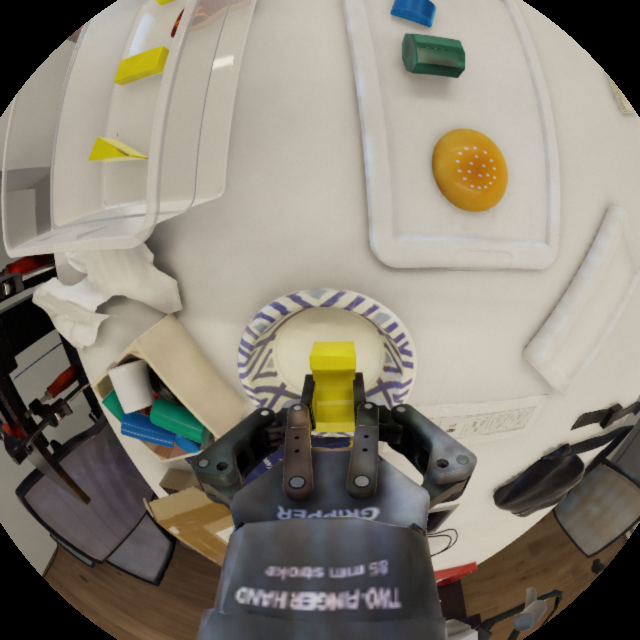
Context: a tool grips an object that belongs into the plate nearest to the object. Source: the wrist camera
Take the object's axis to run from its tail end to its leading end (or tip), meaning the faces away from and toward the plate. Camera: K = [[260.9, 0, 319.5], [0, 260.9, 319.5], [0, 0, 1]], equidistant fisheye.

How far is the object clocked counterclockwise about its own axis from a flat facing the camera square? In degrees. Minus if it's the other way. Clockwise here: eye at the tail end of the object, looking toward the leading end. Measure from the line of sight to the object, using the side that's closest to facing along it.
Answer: 5
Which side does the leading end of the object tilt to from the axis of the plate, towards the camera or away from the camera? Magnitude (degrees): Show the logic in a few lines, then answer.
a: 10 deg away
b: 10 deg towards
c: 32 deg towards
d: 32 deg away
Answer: Leading end at (335, 378)
20 mm back along its center line: (334, 391)
If it were straight, that would be at (334, 395)
The difference has a component of 4.0 px towards the camera
At about 1.1 px/mm, that's 4.0 / 1.1 = 3.6 mm
Its tail end leans asin(3.6 / 20) = 10° that way, so its leading end points away from the camera
Final answer: a
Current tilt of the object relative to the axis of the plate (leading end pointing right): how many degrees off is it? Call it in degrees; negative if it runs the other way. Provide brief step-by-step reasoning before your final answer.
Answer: Leading end at (335, 378)
20 mm back along its center line: (334, 391)
If it were straight, that would be at (334, 395)
The difference has a component of 0.6 px left
At about 1.44 px/mm, that's 0.6 / 1.44 = 0.4 mm
Its tail end leans asin(0.4 / 20) = 1° that way, so its leading end points right
Final answer: 1
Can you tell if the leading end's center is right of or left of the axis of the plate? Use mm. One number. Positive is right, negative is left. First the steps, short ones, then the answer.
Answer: Leading end at (335, 378), plate at (325, 380)
Gap along the axis ≈ 10.5 mm
Pushed straight in, it lands at (335, 370)
Its miss has a component of 8.9 px right
Scale that way ≈ 1.24 px/mm
Offset = 8.9 / 1.24 = 7.2 mm
Final answer: 7.2
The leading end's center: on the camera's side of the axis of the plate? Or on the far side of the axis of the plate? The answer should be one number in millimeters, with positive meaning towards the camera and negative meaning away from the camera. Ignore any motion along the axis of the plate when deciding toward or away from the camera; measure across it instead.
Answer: 10.6
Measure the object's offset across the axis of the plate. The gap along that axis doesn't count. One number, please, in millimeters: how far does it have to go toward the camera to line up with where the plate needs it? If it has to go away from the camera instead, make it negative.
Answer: -10.6 mm
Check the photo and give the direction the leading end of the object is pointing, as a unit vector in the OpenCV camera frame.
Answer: [0.08, -0.23, 0.97]
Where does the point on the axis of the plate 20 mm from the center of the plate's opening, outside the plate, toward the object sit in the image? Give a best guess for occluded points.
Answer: (324, 396)
